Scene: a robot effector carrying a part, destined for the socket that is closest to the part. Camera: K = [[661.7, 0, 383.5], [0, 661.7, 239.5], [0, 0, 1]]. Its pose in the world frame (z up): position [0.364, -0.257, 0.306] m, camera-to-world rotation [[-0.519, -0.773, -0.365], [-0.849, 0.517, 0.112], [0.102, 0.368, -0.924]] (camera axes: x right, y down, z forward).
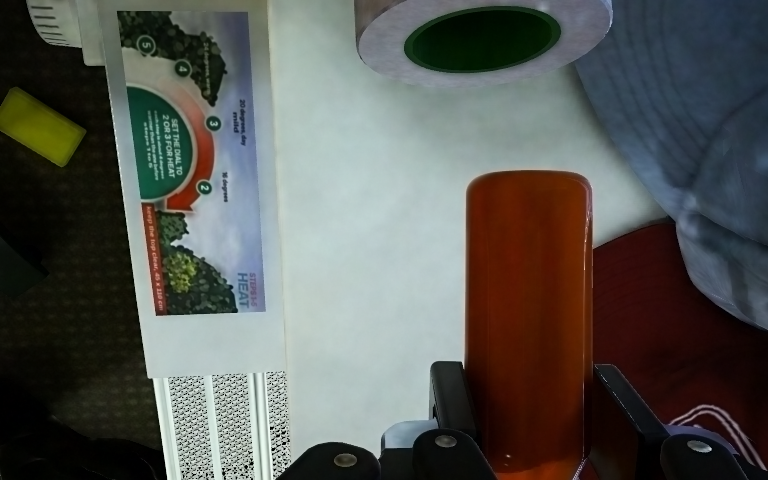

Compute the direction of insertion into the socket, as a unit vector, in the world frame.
[0.74, -0.45, -0.49]
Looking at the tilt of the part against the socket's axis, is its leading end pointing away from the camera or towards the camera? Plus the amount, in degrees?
7° towards
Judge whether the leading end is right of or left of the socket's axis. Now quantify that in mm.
9 mm right
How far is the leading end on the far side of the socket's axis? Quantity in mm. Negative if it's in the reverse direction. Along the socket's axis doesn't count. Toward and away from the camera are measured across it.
-4
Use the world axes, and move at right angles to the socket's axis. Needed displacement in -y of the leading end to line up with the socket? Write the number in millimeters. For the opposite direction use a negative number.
-8
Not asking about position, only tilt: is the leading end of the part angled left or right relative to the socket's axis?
Right
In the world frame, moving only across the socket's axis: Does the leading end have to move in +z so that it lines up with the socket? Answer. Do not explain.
No
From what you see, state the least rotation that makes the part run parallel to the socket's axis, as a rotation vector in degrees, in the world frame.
[5, 6, 2]
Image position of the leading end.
[528, 174]
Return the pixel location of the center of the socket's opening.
[481, 43]
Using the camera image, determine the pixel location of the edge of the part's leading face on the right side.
[587, 173]
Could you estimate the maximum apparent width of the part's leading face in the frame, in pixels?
116
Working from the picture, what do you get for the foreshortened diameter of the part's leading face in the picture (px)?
11
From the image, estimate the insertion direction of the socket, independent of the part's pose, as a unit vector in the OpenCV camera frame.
[-0.05, -0.99, 0.13]
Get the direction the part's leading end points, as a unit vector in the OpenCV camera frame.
[0.01, -1.00, 0.00]
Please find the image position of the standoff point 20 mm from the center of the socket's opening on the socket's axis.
[486, 119]
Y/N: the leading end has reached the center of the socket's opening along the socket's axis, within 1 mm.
No
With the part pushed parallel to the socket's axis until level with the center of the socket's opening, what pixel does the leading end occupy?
[516, 32]
